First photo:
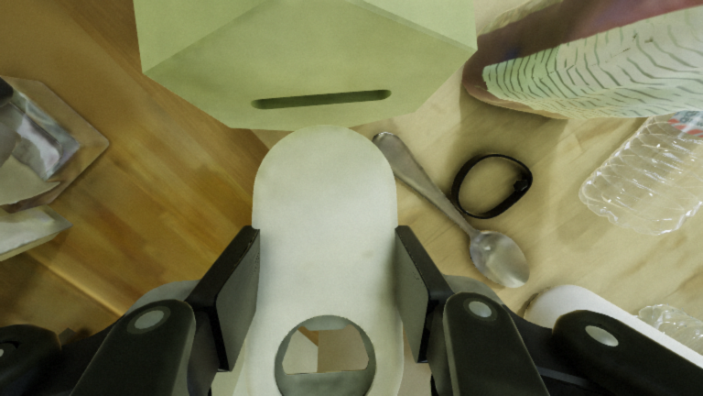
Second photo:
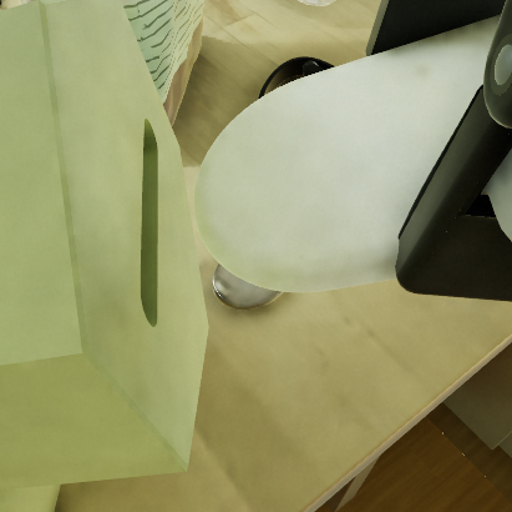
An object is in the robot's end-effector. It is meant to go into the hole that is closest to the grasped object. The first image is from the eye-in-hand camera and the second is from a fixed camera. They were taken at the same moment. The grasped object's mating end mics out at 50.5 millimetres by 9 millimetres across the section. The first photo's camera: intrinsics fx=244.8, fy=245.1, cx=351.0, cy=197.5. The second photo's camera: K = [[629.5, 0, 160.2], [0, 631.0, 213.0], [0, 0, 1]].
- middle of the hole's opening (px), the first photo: (322,99)
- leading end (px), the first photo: (326,126)
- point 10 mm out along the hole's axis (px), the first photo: (325,126)
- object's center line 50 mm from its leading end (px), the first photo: (326,264)
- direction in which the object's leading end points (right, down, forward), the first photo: [-0.02, -0.98, 0.18]
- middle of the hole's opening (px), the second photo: (150,211)
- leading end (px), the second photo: (196,202)
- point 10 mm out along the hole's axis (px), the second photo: (196,202)
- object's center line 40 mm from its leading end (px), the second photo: (397,149)
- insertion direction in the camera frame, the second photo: [-0.95, 0.19, 0.23]
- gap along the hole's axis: 10 mm
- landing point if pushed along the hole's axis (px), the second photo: (151,211)
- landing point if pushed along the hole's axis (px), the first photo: (323,100)

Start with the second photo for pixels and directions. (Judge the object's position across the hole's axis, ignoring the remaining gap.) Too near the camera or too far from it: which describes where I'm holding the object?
Too far from it.

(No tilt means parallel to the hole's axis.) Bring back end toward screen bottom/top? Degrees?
Toward screen bottom, 3°

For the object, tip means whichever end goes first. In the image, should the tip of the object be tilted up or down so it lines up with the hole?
up

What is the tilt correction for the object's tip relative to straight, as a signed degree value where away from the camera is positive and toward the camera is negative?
-13°

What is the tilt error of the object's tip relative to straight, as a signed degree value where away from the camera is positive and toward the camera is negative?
+13°
